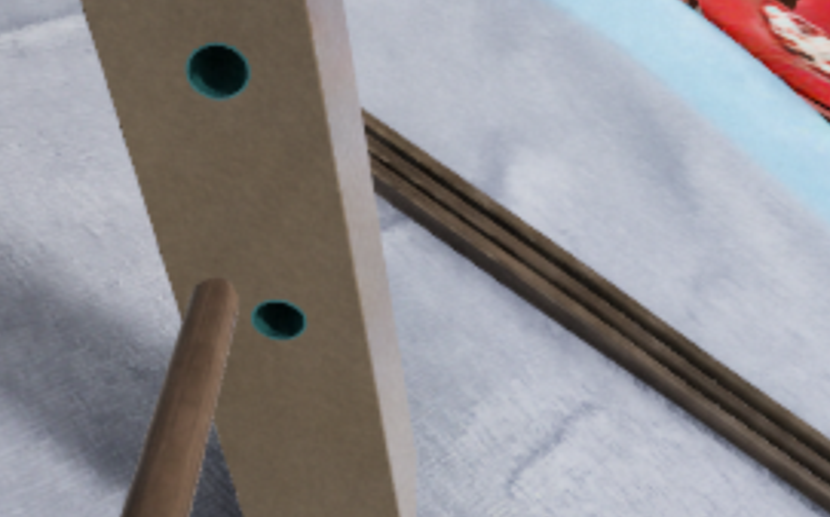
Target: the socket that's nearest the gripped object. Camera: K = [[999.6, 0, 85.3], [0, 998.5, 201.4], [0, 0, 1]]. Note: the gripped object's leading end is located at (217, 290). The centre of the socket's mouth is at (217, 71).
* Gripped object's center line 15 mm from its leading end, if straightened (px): (190, 411)
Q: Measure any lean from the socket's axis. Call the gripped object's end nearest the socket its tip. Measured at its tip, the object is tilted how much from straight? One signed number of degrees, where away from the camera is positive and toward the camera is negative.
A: +3°
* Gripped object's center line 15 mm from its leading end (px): (186, 403)
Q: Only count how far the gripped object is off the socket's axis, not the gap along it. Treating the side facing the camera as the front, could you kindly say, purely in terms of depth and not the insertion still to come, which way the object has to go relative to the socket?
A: Toward the front
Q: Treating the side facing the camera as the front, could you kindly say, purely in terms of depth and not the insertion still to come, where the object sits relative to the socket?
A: Behind it
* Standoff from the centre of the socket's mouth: 34.8 mm
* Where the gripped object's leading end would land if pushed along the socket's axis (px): (260, 98)
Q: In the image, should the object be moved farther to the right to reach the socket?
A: No
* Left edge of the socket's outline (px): (188, 64)
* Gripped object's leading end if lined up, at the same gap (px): (161, 258)
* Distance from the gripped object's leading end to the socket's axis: 6.1 mm
